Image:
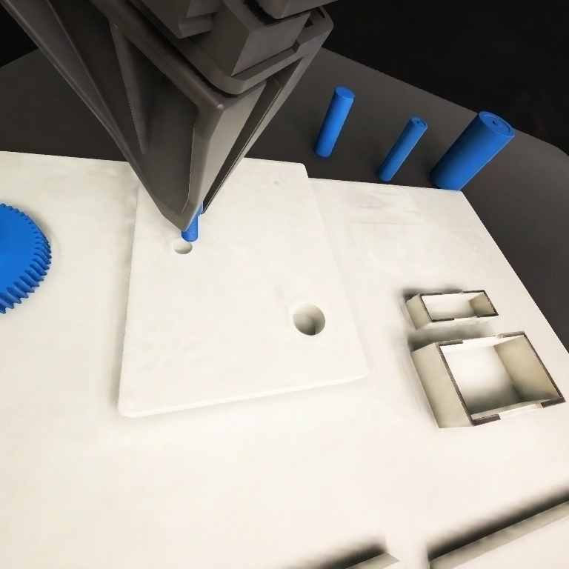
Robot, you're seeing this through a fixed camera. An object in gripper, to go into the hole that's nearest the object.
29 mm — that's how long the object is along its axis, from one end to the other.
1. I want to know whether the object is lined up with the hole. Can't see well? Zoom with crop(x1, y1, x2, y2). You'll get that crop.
crop(140, 180, 240, 280)
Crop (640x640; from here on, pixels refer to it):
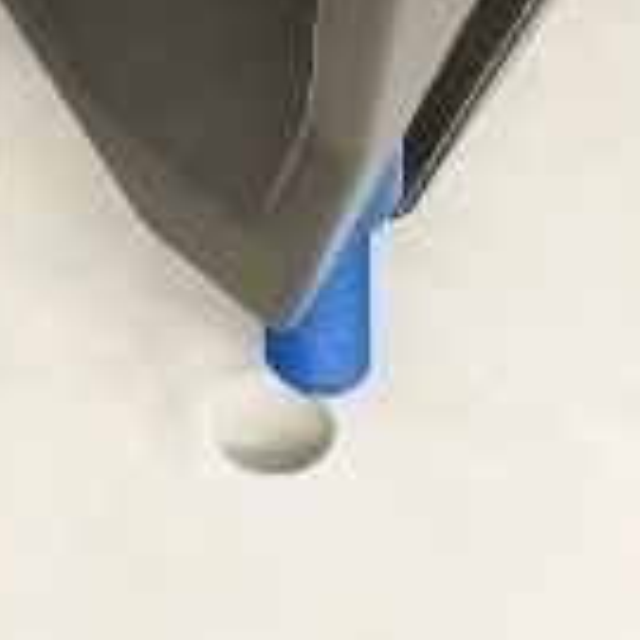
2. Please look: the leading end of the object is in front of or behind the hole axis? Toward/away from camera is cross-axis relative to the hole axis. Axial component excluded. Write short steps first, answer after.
Bottom at (319, 359), hole at (274, 427)
Gap along the axis ≈ 0.3 mm
Pushed straight in, it lands at (319, 361)
Its miss has a component of 64.3 px away from the viewer
Scale that way ≈ 9.99 px/mm
Offset = 64.3 / 9.99 = 6.4 mm
Answer: behind
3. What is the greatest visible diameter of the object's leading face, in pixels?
106
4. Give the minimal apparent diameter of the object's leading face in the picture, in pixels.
80
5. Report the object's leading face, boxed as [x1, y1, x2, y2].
[265, 319, 371, 400]
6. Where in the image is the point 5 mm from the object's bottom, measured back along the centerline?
(316, 320)
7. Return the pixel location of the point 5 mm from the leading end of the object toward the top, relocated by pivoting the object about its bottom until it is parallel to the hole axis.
(315, 319)
